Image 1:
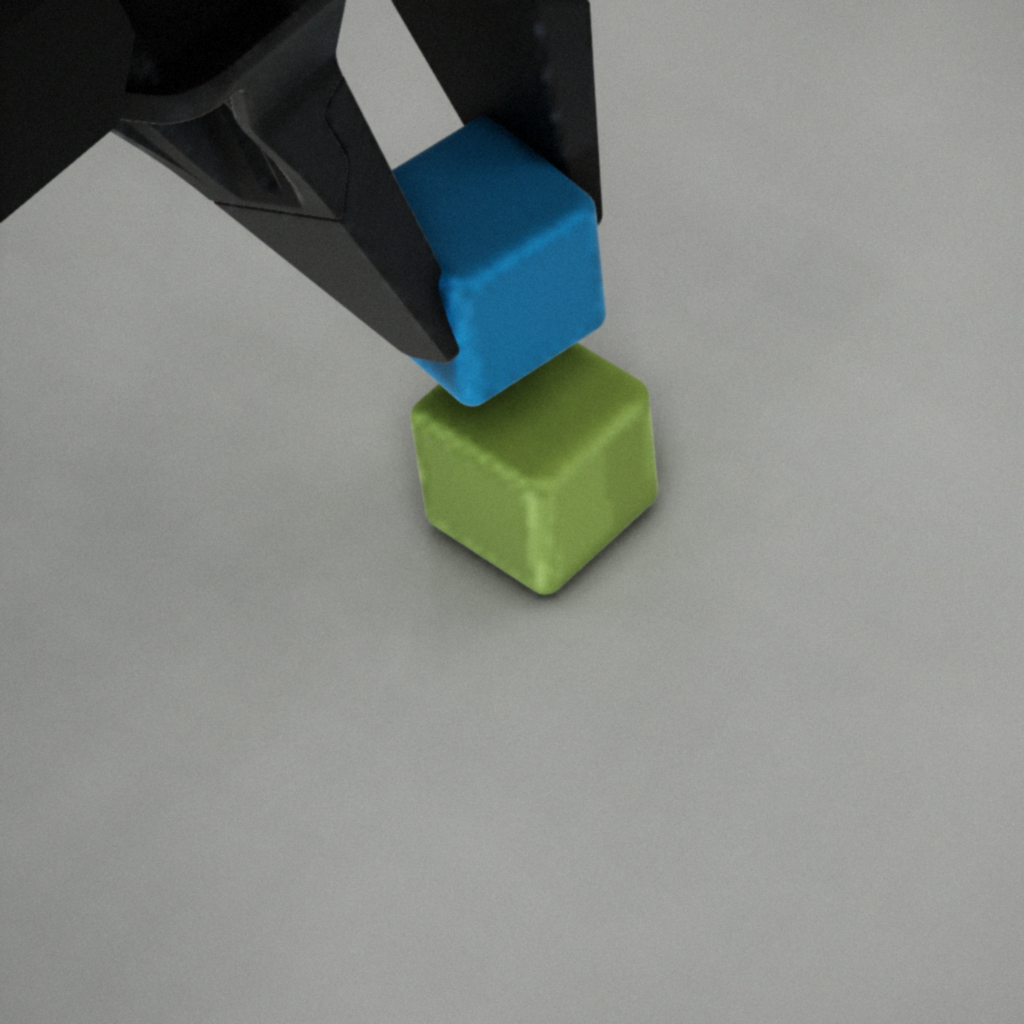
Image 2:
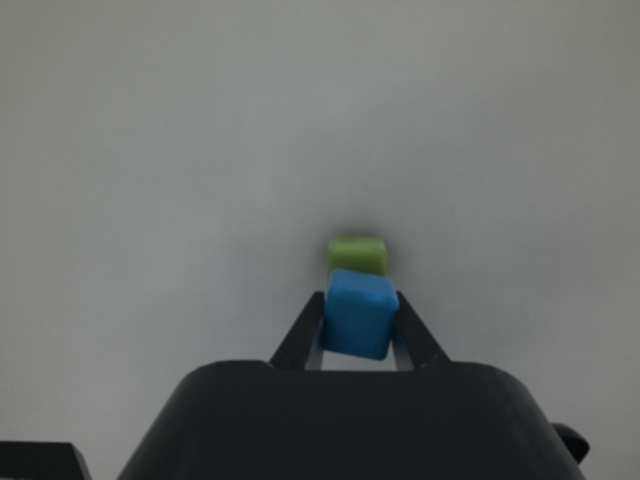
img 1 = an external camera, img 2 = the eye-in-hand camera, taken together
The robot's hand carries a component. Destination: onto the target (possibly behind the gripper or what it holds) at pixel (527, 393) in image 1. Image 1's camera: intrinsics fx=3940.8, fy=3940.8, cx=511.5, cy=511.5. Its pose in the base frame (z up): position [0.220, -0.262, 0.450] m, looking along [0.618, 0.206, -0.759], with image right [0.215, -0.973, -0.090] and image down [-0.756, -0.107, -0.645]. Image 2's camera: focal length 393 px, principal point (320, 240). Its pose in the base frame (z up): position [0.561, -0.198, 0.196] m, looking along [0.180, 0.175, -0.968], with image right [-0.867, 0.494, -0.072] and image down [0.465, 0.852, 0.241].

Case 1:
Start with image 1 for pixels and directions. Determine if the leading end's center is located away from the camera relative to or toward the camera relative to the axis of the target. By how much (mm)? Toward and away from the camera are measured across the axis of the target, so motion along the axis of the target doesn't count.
4.6 mm away
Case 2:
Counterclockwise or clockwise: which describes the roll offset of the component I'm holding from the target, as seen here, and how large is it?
Clockwise, 9°.
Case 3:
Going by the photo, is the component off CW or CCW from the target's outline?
It's off 9° CW.
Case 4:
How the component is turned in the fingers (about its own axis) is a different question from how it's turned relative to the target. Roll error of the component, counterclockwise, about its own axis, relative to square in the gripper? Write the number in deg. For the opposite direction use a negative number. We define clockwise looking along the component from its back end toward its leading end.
-12
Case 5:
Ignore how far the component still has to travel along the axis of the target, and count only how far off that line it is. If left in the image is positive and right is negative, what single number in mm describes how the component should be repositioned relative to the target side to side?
-4.4 mm
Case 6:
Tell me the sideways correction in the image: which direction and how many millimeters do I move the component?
Right, 4.4 mm
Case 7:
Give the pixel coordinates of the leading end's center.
(487, 325)
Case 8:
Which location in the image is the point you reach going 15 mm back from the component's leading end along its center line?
(477, 252)
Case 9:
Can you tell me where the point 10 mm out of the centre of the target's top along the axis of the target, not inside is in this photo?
(521, 347)
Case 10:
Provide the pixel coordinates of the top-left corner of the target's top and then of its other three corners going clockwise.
(405, 406), (523, 304), (649, 381), (532, 486)
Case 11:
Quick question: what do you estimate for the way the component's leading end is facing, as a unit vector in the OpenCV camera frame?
[0.09, 0.65, 0.75]
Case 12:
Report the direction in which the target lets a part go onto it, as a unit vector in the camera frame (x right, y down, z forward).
[0.09, 0.65, 0.76]
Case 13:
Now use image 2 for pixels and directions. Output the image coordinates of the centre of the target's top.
(356, 277)
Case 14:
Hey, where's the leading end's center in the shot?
(356, 299)
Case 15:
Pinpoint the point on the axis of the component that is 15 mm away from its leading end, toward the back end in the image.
(357, 314)
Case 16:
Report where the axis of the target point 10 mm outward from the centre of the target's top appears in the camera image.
(356, 284)
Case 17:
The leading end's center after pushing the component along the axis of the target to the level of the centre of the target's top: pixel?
(356, 290)
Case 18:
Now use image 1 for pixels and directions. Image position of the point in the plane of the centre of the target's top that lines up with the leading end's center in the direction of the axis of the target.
(494, 374)
